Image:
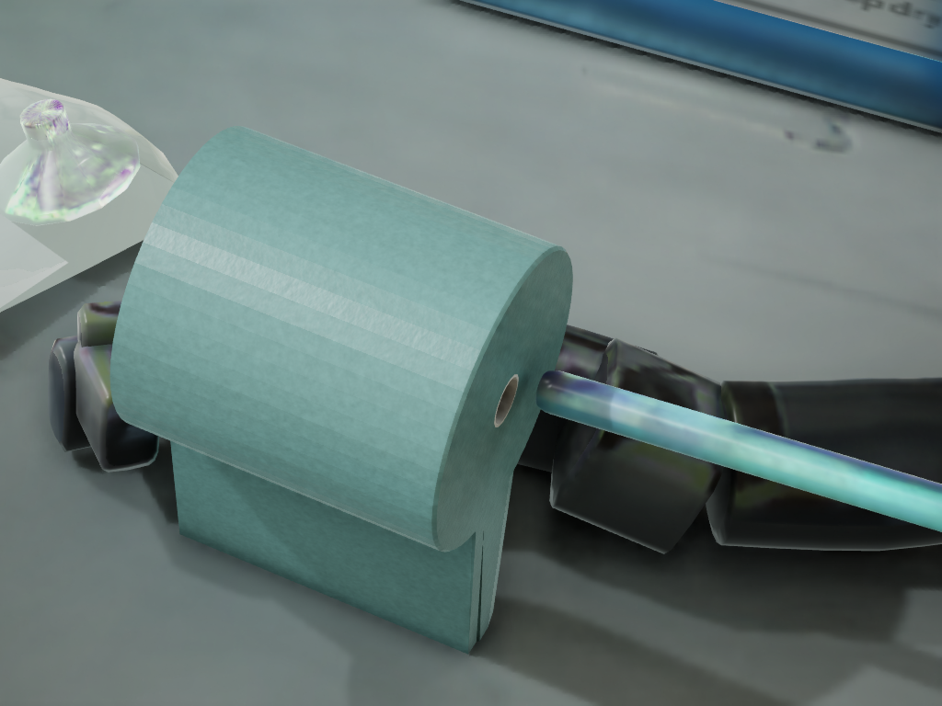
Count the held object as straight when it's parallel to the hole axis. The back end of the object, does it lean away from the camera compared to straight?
No

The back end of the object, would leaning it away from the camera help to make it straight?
Yes

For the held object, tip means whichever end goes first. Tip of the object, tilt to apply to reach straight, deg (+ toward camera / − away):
4°

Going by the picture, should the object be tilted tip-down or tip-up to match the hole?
tip-up

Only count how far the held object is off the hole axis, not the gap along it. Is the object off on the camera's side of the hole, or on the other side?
the other side

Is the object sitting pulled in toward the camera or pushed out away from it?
Pushed out away from the camera, 6.9 mm.

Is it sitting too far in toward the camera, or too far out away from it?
Too far out away from it

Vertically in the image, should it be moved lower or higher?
Lower

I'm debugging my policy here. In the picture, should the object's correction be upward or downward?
Downward
